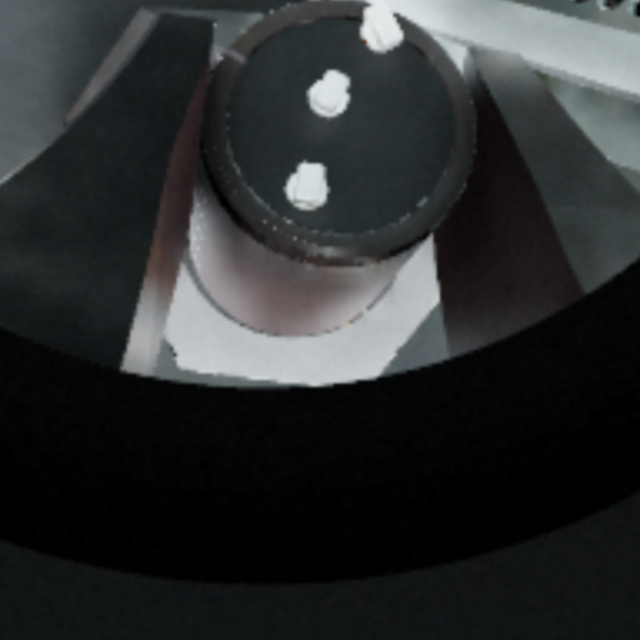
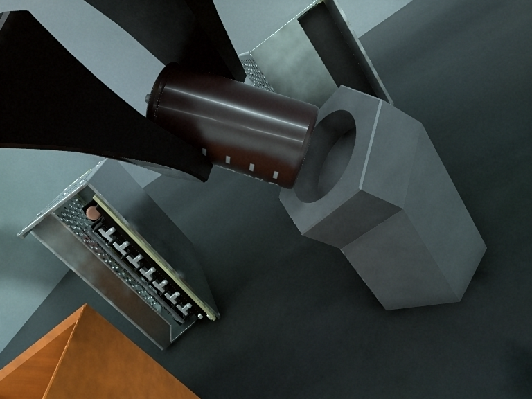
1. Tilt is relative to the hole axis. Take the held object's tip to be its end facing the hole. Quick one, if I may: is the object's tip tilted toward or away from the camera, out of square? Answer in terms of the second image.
Toward
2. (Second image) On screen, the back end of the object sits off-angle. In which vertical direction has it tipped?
Down
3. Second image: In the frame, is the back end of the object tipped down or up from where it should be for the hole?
down
